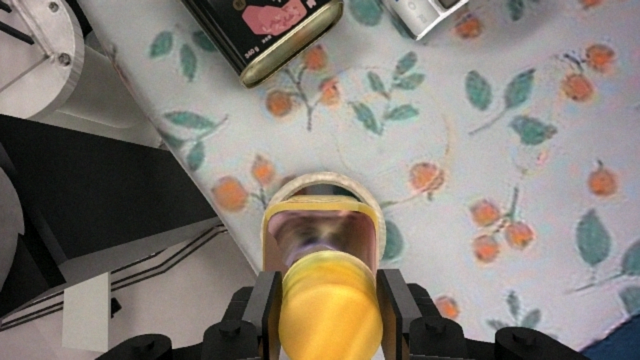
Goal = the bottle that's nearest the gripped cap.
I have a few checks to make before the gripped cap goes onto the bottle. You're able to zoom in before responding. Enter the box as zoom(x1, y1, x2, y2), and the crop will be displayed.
zoom(240, 180, 420, 360)
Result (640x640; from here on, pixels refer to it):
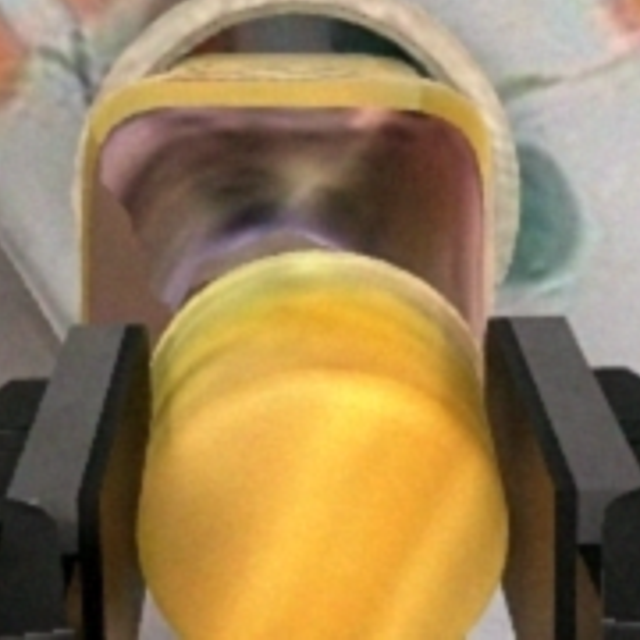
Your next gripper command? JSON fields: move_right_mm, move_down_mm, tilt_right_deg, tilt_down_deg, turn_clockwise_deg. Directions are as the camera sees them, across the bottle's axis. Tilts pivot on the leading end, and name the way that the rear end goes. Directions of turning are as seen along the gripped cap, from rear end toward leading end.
{"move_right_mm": -3.5, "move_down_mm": 0.0, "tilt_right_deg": -1, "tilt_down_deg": -17, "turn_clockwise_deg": 0}
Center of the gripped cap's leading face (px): (317, 407)
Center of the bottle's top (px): (281, 385)
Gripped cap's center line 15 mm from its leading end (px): (321, 498)
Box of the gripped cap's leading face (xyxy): [144, 248, 491, 558]
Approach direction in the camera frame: [0.01, 0.01, 1.00]
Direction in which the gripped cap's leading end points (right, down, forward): [0.00, -0.28, 0.96]
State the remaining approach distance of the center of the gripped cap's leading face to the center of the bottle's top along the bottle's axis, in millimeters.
Can't tell exactly when looking along the axis: about 0 to 18 mm. A look from the side would settle it.
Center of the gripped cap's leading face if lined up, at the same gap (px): (280, 407)
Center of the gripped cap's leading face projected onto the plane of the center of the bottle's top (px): (316, 386)
